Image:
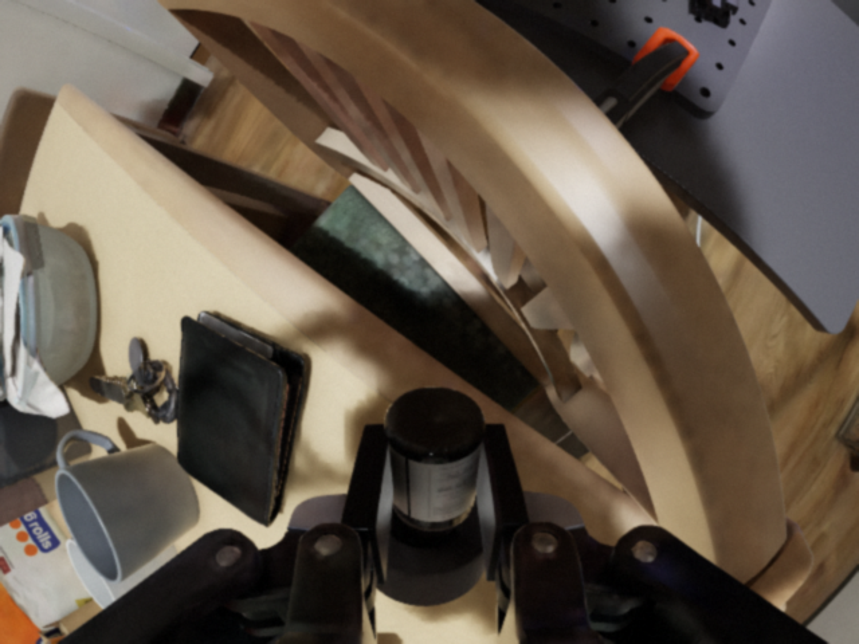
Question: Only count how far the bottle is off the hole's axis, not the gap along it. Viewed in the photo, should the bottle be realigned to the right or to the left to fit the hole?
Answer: Left

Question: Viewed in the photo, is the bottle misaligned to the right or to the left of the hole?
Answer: Right

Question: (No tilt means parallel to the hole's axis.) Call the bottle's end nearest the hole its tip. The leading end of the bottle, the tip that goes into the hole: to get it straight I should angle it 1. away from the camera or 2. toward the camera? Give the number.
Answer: 2

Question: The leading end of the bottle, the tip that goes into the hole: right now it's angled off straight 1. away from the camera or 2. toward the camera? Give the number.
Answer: 1

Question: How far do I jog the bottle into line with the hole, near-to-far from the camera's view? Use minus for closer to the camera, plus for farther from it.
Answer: +2 mm
